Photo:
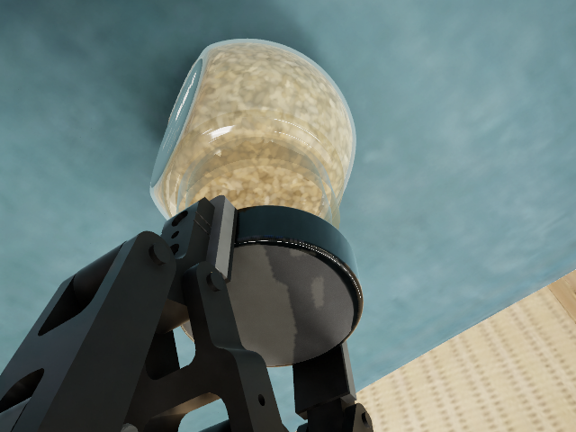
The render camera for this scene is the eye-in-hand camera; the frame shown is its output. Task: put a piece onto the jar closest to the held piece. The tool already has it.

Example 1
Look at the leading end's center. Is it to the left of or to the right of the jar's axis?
right
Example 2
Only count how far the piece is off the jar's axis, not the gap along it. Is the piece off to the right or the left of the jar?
It's off to the right.
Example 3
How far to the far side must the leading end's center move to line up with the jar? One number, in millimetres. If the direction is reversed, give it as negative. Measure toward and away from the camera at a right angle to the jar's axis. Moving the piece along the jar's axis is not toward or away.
-16.8
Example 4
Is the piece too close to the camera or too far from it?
Too far
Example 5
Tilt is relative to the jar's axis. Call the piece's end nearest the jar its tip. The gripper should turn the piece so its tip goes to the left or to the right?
So the tip goes to the left.
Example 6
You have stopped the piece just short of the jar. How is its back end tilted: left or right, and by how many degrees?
Left, 6°
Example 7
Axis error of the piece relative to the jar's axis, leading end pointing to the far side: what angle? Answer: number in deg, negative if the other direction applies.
2
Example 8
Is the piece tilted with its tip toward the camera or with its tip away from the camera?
It's tilted 2° with its tip away from the camera.
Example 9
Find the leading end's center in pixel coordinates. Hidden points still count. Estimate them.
[270, 274]
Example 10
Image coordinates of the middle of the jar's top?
[259, 229]
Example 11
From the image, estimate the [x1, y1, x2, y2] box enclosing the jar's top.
[175, 159, 339, 285]
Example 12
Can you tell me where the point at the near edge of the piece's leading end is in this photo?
[262, 204]
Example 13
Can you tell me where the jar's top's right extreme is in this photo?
[340, 219]
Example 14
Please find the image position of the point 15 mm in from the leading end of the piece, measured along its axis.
[269, 304]
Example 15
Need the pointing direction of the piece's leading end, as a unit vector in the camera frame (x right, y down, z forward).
[-0.01, -0.60, 0.80]
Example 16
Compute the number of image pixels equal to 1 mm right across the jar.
2.7
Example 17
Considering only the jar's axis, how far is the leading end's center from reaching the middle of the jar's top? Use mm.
7.5 mm
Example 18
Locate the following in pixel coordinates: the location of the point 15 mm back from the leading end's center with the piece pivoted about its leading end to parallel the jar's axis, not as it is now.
[273, 304]
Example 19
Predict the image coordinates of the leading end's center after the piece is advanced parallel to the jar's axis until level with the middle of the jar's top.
[268, 261]
